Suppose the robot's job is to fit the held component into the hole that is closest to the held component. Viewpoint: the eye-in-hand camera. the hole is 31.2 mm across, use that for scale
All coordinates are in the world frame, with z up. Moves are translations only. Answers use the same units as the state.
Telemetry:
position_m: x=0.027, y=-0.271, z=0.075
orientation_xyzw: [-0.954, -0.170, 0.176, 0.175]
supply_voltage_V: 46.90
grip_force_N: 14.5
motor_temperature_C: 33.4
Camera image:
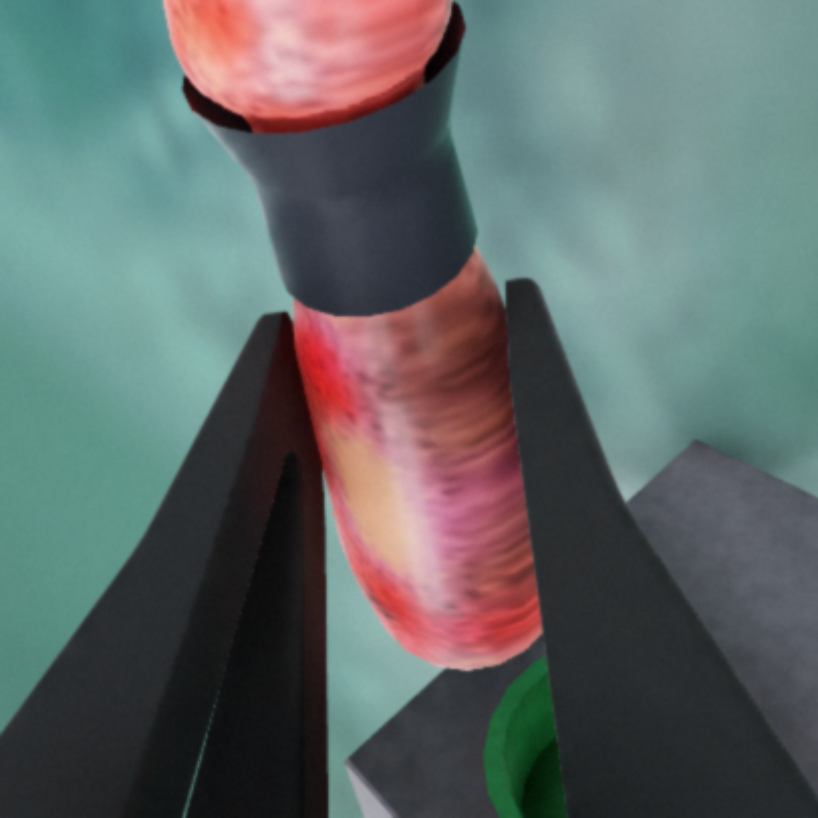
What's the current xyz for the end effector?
x=0.027, y=-0.271, z=0.075

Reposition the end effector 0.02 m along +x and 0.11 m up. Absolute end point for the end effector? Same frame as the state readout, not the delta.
x=0.047, y=-0.271, z=0.185
